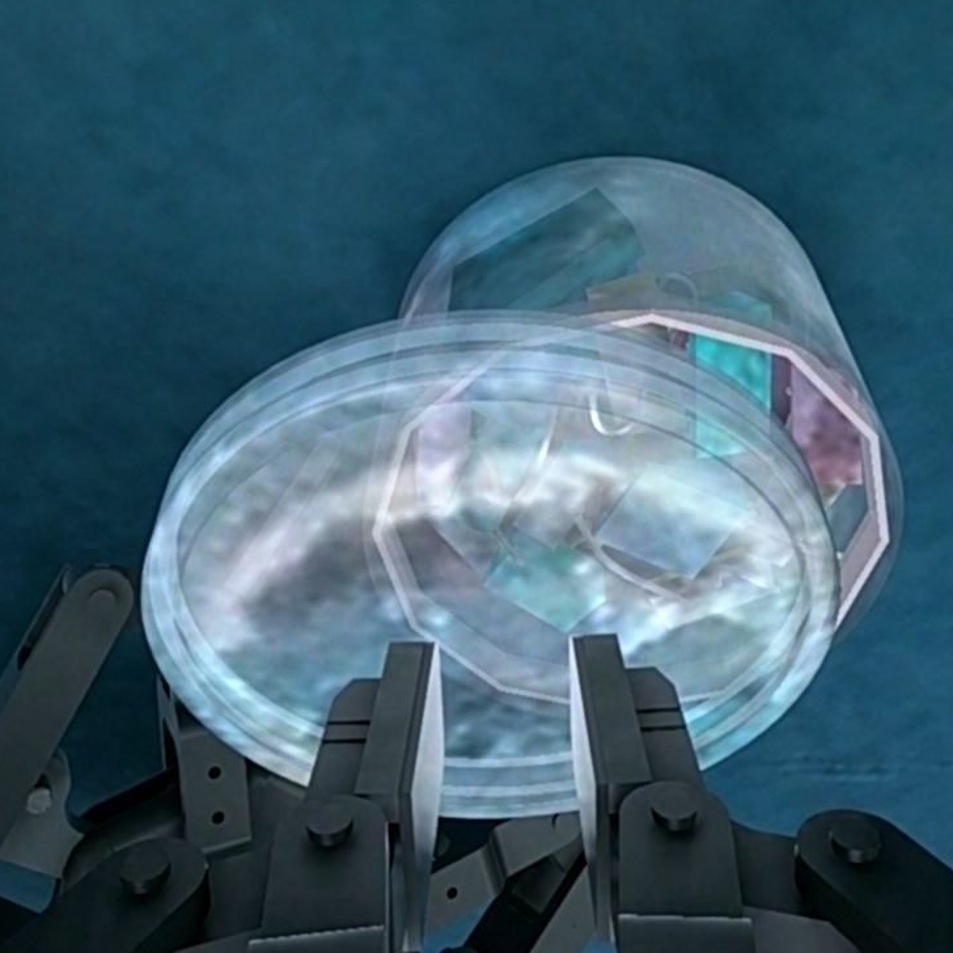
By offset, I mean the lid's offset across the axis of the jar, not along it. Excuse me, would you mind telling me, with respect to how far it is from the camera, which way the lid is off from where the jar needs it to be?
Too near the camera
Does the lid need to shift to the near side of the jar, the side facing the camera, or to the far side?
far
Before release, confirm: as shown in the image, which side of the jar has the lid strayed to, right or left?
Left
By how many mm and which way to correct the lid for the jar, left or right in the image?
23 mm right
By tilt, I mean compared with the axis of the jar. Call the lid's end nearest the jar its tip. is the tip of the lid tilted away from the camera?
no
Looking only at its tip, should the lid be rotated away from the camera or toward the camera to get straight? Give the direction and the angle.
Away from the camera, 7°
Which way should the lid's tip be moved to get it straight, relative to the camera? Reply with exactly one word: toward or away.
away
